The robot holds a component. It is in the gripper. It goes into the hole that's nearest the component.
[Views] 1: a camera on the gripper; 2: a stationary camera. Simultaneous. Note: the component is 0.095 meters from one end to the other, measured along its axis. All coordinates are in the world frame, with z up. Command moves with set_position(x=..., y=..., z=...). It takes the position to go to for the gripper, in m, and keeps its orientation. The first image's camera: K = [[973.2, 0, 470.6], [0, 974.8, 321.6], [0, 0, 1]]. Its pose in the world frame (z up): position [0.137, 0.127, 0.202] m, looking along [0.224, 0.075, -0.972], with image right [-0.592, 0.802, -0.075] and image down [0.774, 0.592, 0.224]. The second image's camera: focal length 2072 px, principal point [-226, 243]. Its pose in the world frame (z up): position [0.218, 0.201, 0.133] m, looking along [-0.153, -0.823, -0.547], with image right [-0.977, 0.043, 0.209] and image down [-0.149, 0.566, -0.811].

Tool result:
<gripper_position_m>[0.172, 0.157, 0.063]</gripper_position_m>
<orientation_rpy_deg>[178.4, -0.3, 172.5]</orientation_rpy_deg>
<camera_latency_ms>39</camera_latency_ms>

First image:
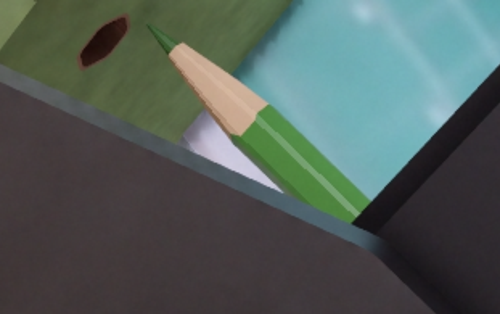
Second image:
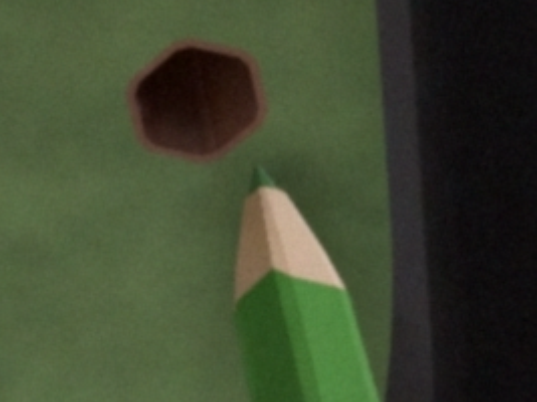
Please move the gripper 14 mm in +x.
set_position(x=0.186, y=0.157, z=0.063)
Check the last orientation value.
[178.4, -0.3, 172.5]
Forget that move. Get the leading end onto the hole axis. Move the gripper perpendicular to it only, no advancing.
set_position(x=0.177, y=0.156, z=0.066)
